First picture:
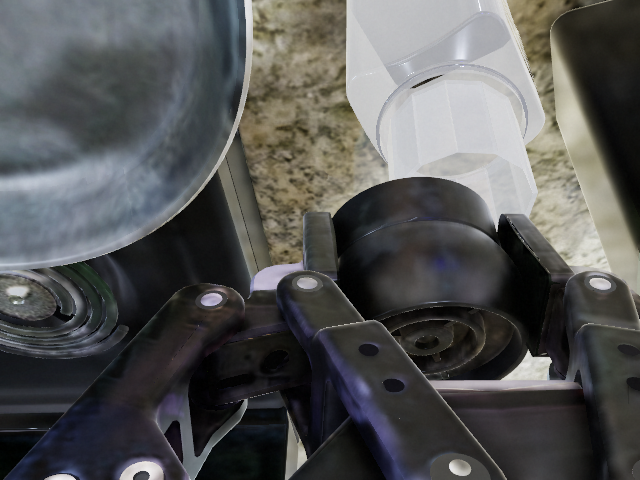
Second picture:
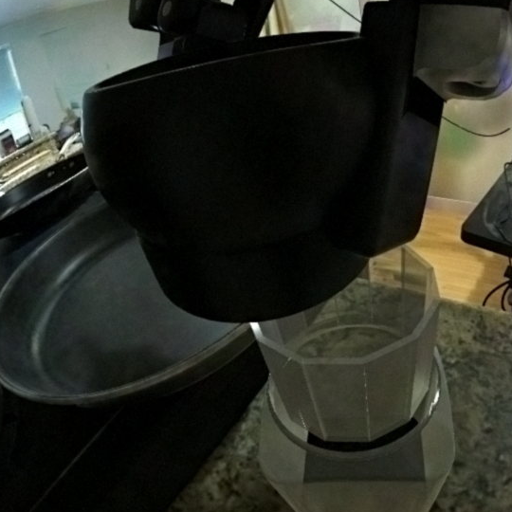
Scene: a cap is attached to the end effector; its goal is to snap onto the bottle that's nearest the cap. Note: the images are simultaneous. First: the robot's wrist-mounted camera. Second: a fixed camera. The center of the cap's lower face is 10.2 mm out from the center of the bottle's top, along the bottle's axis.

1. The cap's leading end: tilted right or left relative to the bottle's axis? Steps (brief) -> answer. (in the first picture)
Leading end at (407, 236)
30 mm back along its center line: (424, 326)
If it were straight, that would be at (415, 325)
The difference has a component of 8.9 px right
At about 4.03 px/mm, that's 8.9 / 4.03 = 2.2 mm
Its tail end leans asin(2.2 / 30) = 4° that way, so its leading end points left
Answer: left
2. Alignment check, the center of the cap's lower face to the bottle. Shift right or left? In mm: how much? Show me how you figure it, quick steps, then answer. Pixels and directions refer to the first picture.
Leading end at (407, 236), bottle at (462, 203)
Gap along the axis ≈ 10.2 mm
Pushed straight on, it lands at (405, 211)
Its miss has a component of 57.3 px left
Scale that way ≈ 3.5 px/mm
Offset = 57.3 / 3.5 = 16.4 mm
Answer: right, 16.4 mm
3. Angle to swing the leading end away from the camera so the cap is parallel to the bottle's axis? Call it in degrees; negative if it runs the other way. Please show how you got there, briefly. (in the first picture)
Leading end at (407, 236)
30 mm back along its center line: (424, 326)
If it were straight, that would be at (415, 325)
The difference has a component of 2.8 px away from the camera
At about 2.28 px/mm, that's 2.8 / 2.28 = 1.2 mm
Its tail end leans asin(1.2 / 30) = 2° that way, so its leading end points toward the camera
Answer: 2
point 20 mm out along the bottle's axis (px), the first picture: (471, 255)
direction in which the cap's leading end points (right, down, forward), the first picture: [-0.05, -0.76, 0.65]
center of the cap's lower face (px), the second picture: (262, 238)
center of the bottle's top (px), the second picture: (340, 286)
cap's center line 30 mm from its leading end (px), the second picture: (234, 98)
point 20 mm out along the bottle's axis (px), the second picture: (328, 200)
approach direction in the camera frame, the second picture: [0.13, 0.80, 0.58]
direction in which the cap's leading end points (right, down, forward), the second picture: [0.08, 0.77, 0.64]
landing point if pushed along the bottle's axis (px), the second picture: (272, 275)
